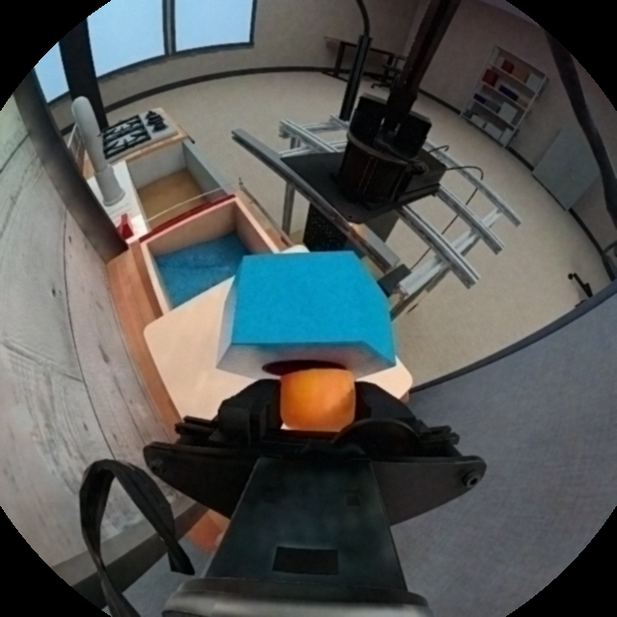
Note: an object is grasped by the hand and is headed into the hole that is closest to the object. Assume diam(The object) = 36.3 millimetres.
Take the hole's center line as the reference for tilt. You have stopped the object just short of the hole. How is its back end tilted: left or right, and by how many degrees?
Right, 3°
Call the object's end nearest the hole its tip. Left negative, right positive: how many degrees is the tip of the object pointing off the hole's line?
-3°
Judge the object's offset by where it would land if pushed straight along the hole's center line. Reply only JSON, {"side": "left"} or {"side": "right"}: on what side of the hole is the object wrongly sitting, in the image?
{"side": "right"}
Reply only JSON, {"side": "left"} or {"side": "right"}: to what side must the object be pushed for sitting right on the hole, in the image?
{"side": "left"}
